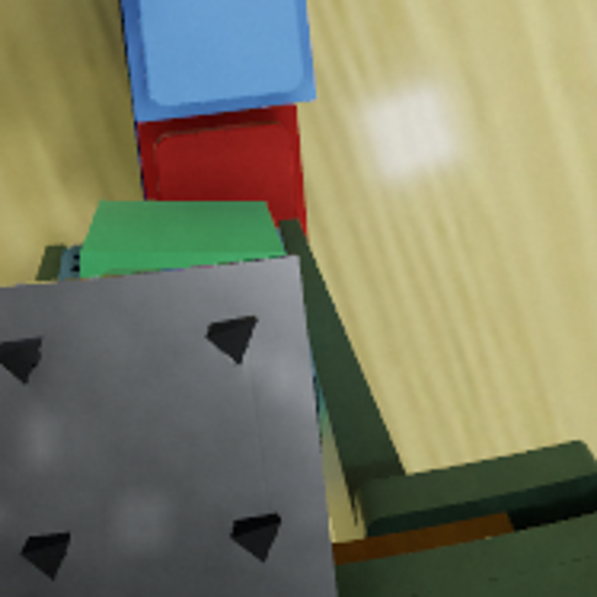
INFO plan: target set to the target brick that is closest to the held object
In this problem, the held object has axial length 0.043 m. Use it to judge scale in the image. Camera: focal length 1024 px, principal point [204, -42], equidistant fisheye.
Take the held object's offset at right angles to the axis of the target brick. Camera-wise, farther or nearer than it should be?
Farther

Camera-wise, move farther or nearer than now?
Nearer

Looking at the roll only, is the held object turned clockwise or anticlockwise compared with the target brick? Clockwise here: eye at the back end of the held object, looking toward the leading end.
clockwise

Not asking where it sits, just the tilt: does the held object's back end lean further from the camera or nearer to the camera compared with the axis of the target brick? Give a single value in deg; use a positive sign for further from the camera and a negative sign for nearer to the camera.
-2
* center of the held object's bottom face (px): [181, 280]
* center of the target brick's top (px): [228, 197]
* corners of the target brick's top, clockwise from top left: [152, 137], [290, 121], [302, 253], [167, 270]
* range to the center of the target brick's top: 20.2 cm
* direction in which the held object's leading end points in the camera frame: [-0.02, 0.02, 1.00]
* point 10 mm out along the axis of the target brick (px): [234, 208]
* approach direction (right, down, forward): [-0.10, 0.01, 1.00]
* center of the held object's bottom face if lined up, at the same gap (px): [230, 201]
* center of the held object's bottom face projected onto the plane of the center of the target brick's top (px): [180, 274]
